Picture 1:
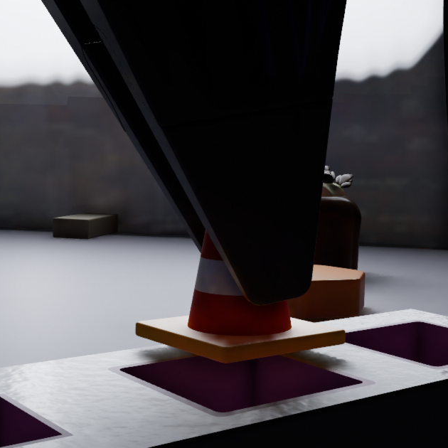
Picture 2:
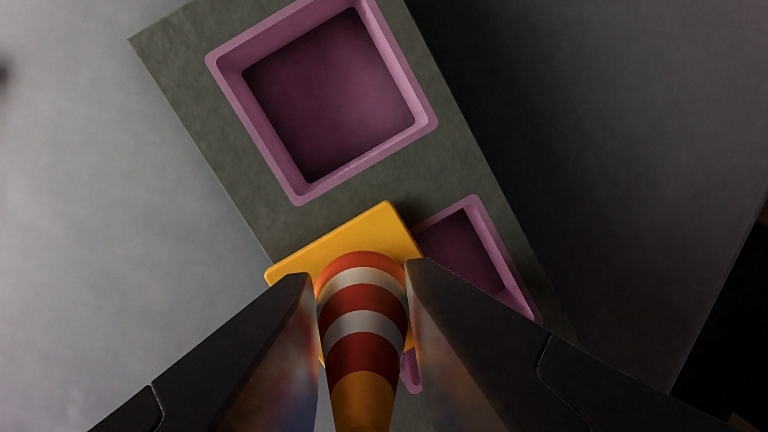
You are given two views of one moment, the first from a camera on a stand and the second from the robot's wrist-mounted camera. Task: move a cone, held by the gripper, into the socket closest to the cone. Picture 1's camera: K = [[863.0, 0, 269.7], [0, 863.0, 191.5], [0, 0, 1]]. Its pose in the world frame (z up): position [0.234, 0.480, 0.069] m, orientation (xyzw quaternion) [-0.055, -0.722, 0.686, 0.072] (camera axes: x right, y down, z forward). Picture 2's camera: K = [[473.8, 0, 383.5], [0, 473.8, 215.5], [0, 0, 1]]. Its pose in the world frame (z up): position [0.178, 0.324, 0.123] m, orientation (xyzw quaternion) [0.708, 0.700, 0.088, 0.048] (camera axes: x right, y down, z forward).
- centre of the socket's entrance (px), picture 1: (239, 375)
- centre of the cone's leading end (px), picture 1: (239, 339)
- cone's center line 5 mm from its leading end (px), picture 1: (239, 312)
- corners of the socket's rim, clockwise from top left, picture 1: (116, 368), (254, 347), (366, 382), (220, 413)
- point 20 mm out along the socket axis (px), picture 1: (242, 254)
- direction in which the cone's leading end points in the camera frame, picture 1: [-0.02, 1.00, 0.03]
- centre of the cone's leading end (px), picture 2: (363, 293)
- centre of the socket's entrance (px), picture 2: (442, 298)
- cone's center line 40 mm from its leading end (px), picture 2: (362, 417)
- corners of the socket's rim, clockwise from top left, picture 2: (344, 273), (472, 201), (536, 321), (414, 387)
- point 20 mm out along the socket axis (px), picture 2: (464, 342)
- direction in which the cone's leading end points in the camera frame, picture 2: [-0.04, -0.19, 0.98]
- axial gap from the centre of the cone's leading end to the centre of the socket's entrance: 2.3 mm
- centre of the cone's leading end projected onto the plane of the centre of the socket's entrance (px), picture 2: (363, 289)
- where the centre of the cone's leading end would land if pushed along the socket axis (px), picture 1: (239, 352)
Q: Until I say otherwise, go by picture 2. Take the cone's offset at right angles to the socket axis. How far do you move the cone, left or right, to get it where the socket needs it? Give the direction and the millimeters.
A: 15.1 mm right
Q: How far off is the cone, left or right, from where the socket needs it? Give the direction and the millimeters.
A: 15.1 mm left
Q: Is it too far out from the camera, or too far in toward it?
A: Too far in toward the camera, 6.3 mm.
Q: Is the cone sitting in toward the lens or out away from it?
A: in
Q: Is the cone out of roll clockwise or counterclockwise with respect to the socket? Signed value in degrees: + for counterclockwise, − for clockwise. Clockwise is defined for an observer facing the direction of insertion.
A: 0.8
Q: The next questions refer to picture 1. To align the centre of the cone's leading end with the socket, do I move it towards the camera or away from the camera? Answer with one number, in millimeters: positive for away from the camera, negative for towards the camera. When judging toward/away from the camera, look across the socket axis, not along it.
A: -16.4
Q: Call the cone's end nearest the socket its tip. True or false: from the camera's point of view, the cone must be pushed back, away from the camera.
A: False
